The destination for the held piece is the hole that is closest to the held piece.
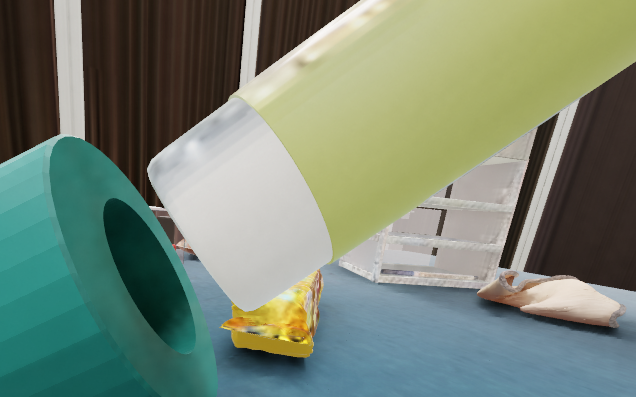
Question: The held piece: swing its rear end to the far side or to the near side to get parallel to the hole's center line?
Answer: near side
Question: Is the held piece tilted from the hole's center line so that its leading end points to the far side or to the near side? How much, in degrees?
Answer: 3 degrees to the near side
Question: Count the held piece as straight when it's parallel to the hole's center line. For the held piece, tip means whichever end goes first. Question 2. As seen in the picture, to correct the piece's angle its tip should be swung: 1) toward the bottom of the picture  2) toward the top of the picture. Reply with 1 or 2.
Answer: 2
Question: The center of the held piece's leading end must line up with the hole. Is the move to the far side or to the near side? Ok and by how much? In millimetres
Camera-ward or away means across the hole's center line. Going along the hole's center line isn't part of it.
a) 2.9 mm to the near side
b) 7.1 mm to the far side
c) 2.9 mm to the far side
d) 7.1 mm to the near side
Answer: b
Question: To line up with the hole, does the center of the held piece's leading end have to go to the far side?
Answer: yes
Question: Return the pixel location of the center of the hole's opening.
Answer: (157, 277)
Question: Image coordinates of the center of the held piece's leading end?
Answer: (198, 243)
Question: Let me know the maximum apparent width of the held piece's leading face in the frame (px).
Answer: 178
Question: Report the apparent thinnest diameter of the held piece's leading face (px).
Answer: 15
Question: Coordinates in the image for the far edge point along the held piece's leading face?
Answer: (204, 243)
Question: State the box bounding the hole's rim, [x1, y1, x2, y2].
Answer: [103, 198, 195, 354]
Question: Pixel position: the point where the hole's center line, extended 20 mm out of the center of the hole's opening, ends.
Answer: (235, 241)
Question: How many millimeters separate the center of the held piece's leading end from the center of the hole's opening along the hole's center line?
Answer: 13.0 mm
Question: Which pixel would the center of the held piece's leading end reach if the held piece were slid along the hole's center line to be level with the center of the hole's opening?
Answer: (142, 269)
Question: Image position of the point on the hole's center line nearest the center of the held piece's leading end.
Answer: (207, 254)
